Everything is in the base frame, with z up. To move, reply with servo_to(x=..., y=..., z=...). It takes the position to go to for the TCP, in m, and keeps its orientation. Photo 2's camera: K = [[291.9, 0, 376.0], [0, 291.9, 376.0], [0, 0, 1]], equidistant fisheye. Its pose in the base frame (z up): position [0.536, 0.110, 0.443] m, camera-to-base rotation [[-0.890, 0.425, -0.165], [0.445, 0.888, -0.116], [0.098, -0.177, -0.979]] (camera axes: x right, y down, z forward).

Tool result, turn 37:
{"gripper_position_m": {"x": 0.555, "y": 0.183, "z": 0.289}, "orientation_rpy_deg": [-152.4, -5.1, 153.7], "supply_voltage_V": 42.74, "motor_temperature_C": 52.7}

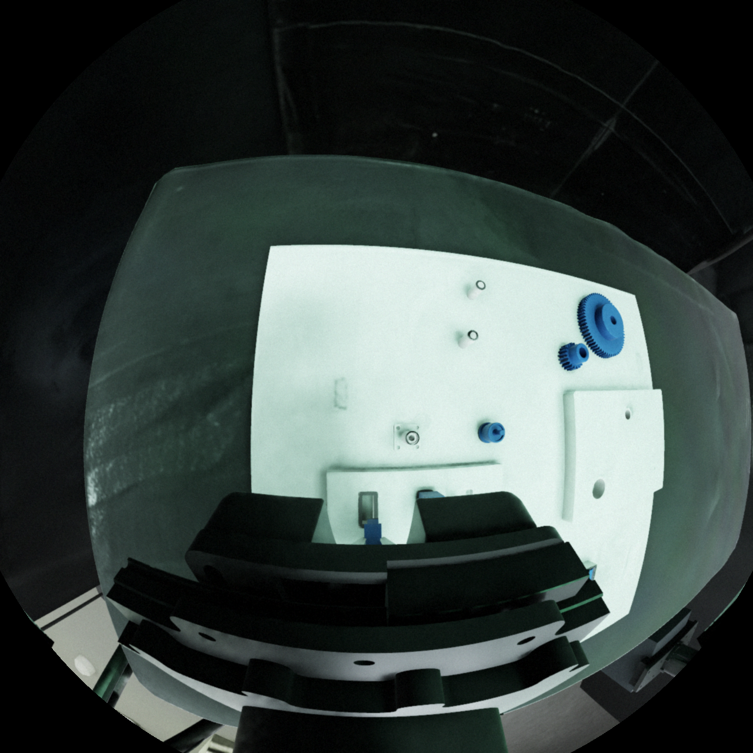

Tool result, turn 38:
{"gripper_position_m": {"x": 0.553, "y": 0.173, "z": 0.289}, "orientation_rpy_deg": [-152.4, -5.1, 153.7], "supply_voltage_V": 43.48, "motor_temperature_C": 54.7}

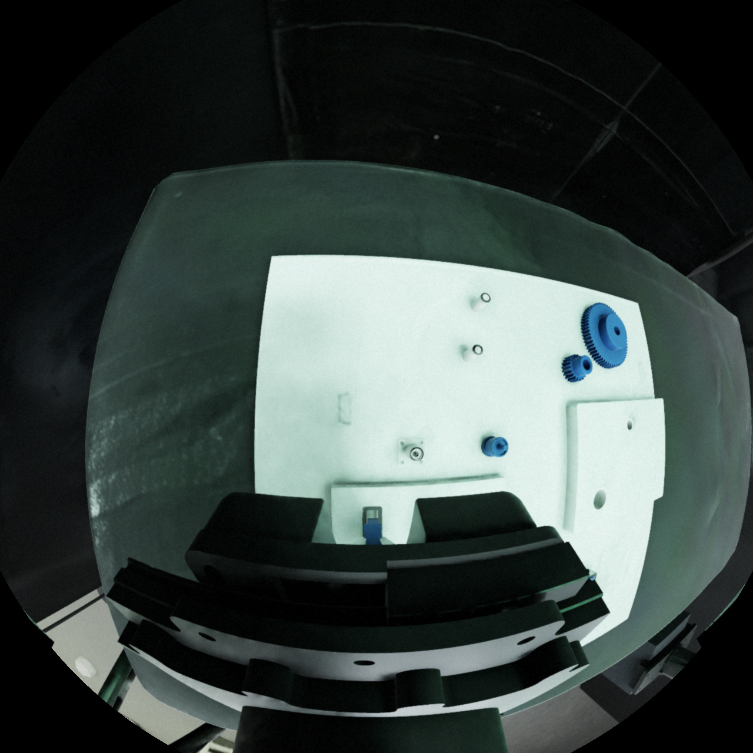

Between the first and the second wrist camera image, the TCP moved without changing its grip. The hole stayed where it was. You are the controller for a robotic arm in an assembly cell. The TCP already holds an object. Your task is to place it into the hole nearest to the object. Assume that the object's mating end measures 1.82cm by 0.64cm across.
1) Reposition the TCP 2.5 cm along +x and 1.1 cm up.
servo_to(x=0.578, y=0.173, z=0.300)

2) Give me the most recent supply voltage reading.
43.48 V
